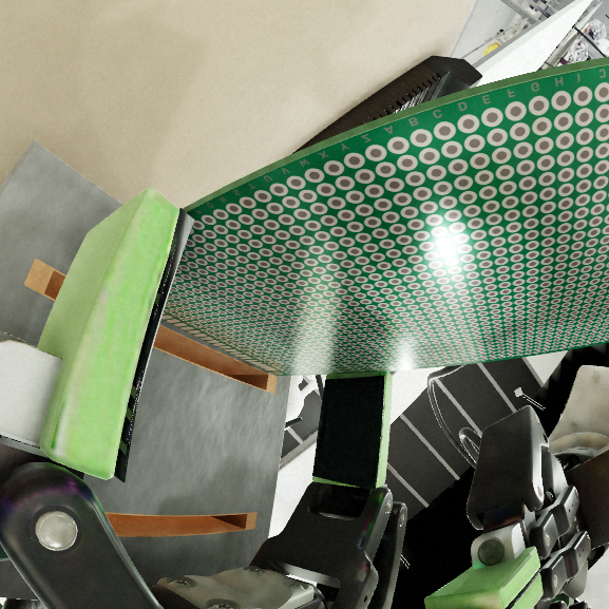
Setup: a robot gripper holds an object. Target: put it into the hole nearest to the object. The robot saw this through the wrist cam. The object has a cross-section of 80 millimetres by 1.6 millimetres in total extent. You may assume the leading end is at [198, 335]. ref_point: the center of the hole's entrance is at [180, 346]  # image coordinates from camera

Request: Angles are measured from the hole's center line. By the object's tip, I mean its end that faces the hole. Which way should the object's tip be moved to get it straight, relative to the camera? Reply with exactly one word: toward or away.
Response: toward
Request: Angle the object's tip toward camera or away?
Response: toward
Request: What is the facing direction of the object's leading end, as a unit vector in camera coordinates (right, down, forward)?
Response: [-0.79, 0.17, 0.59]
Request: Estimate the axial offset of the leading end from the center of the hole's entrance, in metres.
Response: 0.0016 m
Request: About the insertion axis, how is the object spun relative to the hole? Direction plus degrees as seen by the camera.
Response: CW 2°
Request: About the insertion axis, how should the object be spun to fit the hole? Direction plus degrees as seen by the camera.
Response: CCW 2°
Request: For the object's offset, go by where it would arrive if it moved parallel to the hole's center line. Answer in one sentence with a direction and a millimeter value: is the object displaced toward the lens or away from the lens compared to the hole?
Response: It is displaced 5.9 mm away from the lens.
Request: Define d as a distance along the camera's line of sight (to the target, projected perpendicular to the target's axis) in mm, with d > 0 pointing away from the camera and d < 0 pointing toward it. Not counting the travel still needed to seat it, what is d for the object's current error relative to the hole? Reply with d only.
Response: 5.9
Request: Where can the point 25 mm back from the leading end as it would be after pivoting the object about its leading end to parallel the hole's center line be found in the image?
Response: [262, 328]
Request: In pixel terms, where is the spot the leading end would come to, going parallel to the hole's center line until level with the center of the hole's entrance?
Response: [194, 335]
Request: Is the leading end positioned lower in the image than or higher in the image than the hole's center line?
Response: Higher
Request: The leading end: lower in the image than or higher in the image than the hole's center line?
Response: Higher
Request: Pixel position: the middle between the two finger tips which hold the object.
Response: [289, 285]
